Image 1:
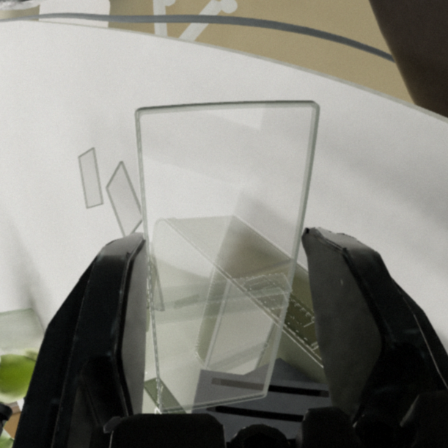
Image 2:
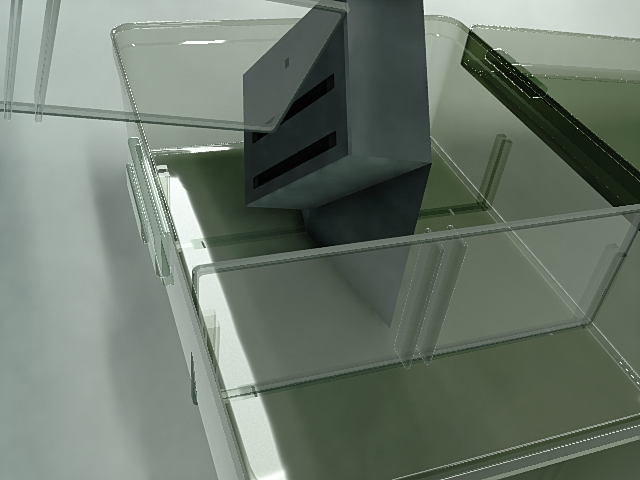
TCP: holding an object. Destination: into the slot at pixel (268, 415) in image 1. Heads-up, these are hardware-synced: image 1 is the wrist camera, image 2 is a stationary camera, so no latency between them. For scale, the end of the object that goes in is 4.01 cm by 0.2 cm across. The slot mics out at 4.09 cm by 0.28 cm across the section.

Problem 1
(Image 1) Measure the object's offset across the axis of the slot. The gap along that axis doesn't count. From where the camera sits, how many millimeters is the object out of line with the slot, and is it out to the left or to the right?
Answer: 21.2 mm, to the left

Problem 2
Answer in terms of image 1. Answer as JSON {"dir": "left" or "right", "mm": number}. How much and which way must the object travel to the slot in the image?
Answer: {"dir": "right", "mm": 21.2}

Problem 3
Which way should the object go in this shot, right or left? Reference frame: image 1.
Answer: It should go right.

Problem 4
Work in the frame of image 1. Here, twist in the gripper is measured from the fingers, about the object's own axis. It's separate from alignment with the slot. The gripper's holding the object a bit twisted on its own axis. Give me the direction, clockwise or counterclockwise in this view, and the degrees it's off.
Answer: Counterclockwise, 10°

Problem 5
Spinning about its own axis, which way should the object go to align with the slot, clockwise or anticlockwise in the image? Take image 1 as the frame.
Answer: It should go clockwise.

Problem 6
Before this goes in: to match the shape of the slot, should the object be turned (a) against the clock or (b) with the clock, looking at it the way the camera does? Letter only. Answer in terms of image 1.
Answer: b

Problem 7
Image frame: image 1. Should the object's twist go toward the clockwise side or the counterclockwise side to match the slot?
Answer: clockwise
